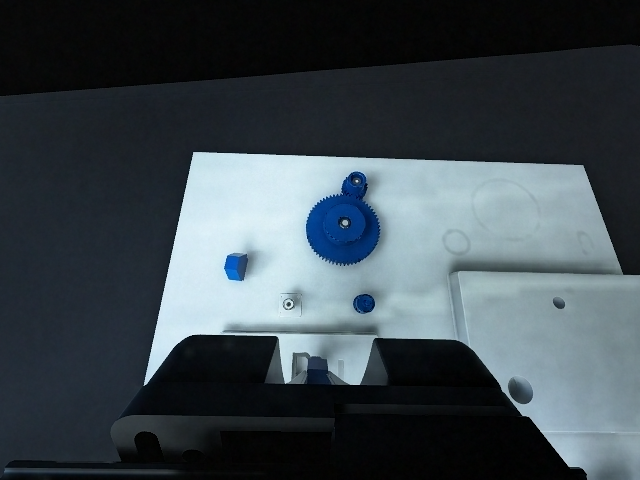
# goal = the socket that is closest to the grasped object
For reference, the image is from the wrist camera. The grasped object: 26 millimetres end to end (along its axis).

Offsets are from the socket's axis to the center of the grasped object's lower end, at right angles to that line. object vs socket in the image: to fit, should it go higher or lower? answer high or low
low

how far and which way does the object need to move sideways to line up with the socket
9.7 mm left

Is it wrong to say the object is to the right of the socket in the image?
No

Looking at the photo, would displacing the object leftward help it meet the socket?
Yes

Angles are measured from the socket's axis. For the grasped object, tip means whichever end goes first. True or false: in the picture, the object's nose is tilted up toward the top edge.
True

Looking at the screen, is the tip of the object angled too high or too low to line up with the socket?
Too high

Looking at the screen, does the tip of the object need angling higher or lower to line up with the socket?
Lower
